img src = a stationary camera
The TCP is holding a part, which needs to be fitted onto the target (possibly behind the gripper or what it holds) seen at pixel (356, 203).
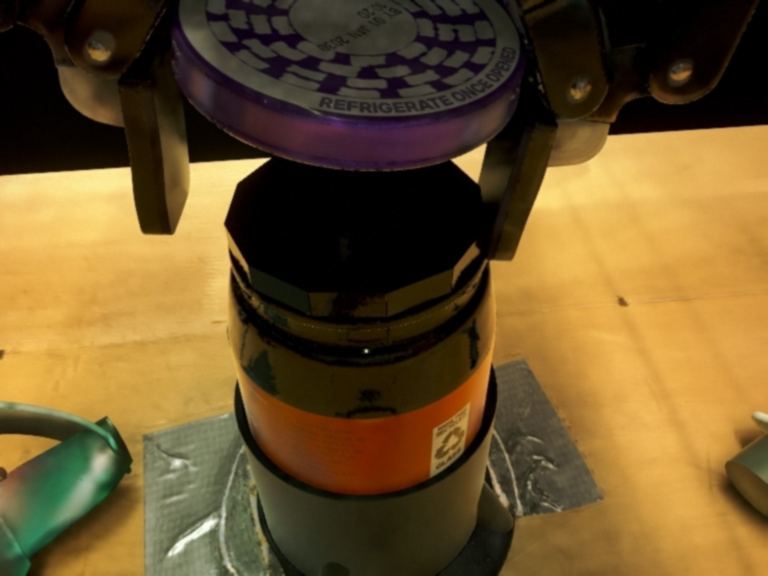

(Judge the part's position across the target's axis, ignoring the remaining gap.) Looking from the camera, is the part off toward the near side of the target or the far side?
Far side
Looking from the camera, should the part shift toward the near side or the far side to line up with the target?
Near side
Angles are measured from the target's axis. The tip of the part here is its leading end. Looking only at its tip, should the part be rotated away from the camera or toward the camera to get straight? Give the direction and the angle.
Toward the camera, 6°
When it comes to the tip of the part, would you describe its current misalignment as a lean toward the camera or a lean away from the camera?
Away
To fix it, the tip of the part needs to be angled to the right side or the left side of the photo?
It needs to be angled to the right side.
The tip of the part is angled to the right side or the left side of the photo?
It is angled to the left side.
